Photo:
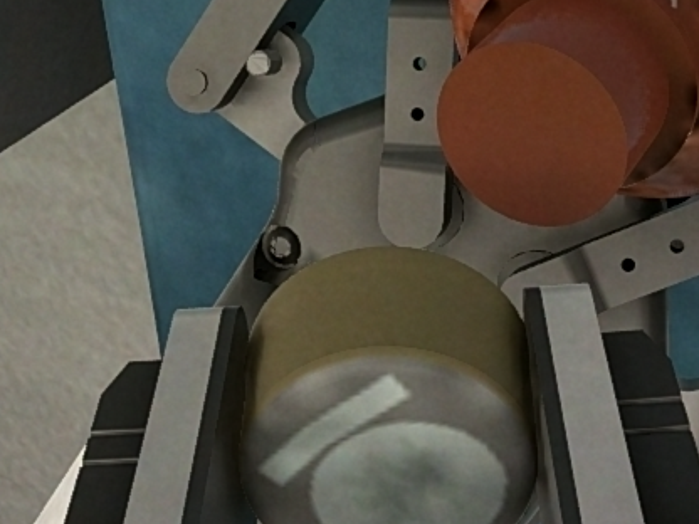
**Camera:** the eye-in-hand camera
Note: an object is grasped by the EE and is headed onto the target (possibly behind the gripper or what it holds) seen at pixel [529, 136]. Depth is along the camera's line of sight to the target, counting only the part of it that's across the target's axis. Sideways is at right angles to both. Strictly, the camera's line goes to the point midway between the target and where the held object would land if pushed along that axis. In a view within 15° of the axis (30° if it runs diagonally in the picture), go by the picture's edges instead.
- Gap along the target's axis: 34.2 mm
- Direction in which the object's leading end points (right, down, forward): [0.02, -0.50, 0.86]
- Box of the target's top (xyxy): [436, 41, 628, 227]

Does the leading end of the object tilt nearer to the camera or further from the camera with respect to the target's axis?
Further

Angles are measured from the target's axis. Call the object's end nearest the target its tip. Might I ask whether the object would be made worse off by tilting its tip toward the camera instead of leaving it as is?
No

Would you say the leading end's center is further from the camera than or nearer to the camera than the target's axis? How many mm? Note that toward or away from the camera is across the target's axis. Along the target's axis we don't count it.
Further, 10.9 mm

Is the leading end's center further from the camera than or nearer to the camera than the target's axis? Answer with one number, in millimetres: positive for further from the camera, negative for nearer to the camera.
+10.9
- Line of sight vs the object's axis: 37.6 degrees

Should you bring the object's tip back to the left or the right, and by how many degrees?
The right, 22.0°

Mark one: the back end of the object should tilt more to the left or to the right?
left
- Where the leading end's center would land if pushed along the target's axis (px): [511, 215]
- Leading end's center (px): [389, 364]
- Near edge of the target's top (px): [586, 67]
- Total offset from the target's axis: 11.9 mm
